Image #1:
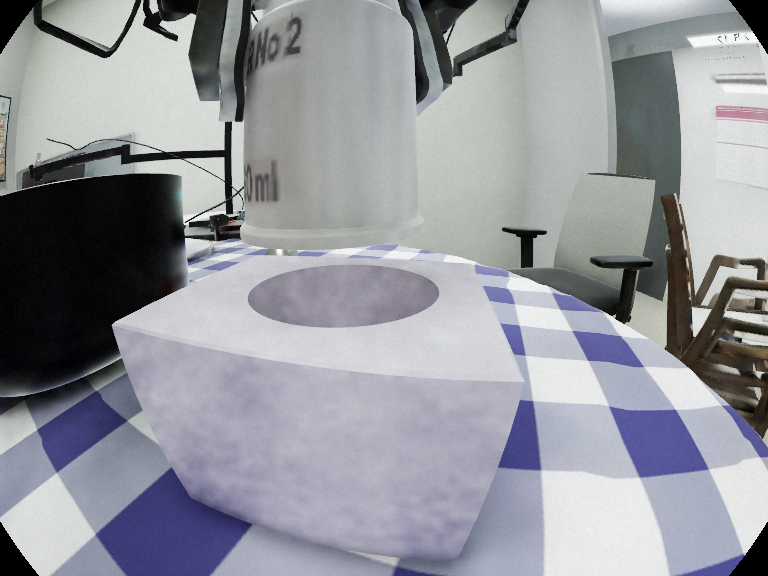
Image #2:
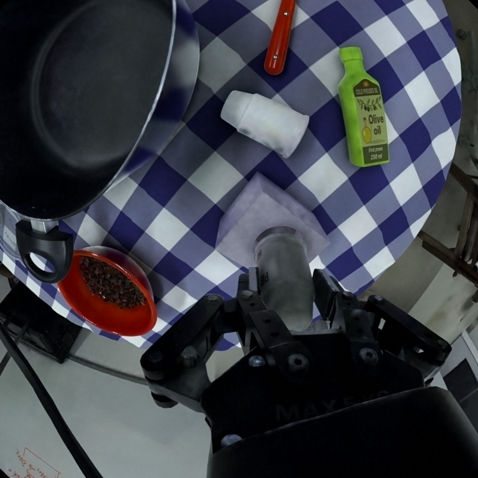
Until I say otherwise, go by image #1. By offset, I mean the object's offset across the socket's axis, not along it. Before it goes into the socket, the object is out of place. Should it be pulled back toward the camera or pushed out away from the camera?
Pulled back
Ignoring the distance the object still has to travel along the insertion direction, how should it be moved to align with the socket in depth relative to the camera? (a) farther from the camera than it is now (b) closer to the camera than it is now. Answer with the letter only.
b
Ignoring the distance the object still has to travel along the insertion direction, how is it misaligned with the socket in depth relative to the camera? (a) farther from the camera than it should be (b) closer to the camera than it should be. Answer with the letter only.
a
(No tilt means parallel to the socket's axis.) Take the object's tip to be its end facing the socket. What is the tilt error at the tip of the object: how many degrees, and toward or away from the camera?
3° away from the camera
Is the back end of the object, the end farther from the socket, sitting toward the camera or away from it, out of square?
Toward the camera
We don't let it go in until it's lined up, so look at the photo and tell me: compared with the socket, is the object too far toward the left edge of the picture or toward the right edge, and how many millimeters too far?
Toward the left edge, 2 mm
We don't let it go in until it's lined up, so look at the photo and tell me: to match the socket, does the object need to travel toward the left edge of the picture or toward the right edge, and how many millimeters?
Toward the right edge, 2 mm
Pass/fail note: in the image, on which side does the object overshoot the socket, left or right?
Left
